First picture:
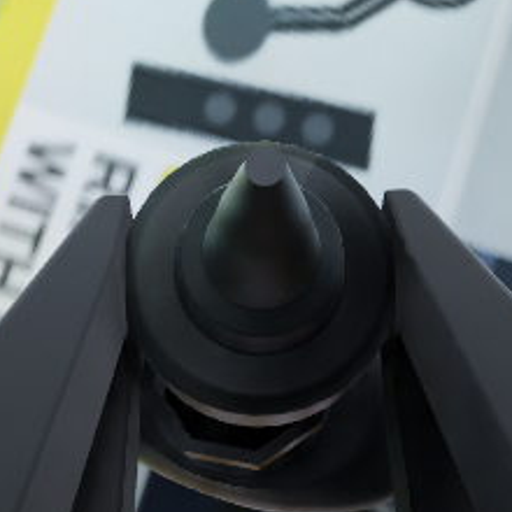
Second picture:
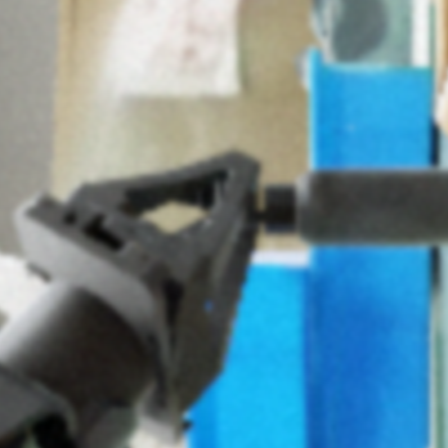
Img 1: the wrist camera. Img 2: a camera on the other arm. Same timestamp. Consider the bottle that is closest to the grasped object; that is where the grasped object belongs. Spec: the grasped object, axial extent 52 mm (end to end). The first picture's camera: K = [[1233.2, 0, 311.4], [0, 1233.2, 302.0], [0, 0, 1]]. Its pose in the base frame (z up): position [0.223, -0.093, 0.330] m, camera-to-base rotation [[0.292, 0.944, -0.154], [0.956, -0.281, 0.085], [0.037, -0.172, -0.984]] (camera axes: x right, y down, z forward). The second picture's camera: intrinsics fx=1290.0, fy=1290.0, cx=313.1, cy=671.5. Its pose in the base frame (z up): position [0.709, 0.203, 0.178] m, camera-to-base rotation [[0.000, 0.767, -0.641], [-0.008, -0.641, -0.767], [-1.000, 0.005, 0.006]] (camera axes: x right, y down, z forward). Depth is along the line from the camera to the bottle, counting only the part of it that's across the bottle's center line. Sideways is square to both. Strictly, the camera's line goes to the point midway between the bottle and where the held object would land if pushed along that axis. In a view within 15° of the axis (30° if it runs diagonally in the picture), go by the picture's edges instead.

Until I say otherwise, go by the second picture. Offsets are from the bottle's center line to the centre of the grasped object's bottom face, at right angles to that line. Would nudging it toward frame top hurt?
Yes
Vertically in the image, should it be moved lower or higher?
Lower
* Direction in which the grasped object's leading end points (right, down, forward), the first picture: [-0.05, 0.16, 0.99]
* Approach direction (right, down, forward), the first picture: [-0.04, 0.17, 0.98]
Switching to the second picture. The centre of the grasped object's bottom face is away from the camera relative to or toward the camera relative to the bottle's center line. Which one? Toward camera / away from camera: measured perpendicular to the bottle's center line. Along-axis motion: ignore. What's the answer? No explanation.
Away
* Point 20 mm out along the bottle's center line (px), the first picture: (233, 339)
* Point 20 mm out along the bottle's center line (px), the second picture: (216, 209)
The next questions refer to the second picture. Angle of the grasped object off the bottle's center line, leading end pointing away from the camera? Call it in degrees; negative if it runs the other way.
1
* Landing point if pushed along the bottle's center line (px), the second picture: (263, 193)
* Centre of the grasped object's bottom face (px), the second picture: (258, 193)
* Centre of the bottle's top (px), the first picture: (238, 366)
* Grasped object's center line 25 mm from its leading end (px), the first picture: (261, 253)
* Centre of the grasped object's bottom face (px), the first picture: (259, 301)
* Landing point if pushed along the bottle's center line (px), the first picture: (259, 305)
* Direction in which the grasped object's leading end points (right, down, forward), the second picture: [1.00, -0.01, 0.01]
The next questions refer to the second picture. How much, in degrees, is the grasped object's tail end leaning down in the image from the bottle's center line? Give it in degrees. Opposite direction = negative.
0
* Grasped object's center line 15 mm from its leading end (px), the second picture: (222, 194)
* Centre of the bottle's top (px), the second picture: (263, 209)
